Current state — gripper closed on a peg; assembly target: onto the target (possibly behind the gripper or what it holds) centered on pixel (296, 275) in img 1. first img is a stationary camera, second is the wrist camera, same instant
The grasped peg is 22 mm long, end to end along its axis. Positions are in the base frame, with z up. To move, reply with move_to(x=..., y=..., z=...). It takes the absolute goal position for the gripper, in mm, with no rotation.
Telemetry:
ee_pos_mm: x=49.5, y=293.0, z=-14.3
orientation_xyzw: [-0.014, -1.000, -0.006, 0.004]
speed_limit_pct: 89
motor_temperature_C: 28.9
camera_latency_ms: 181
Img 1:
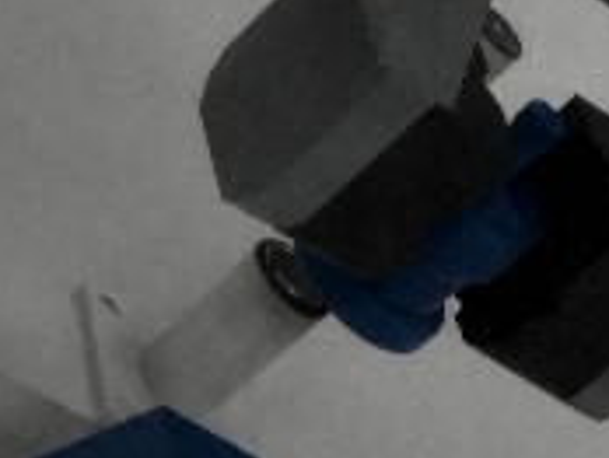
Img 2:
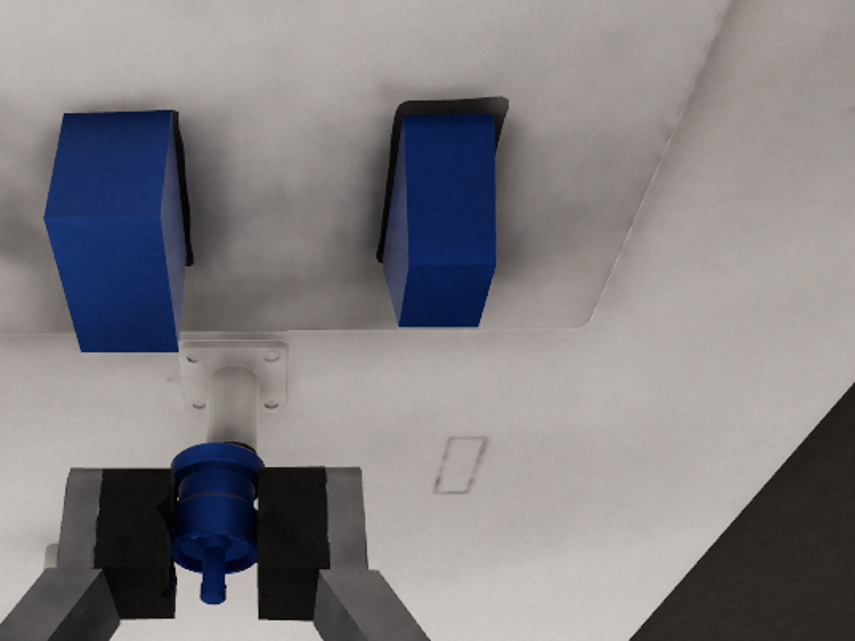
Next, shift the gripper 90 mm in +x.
move_to(x=139.5, y=293.0, z=-14.3)
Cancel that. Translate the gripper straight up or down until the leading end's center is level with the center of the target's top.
move_to(x=49.5, y=293.0, z=-18.5)
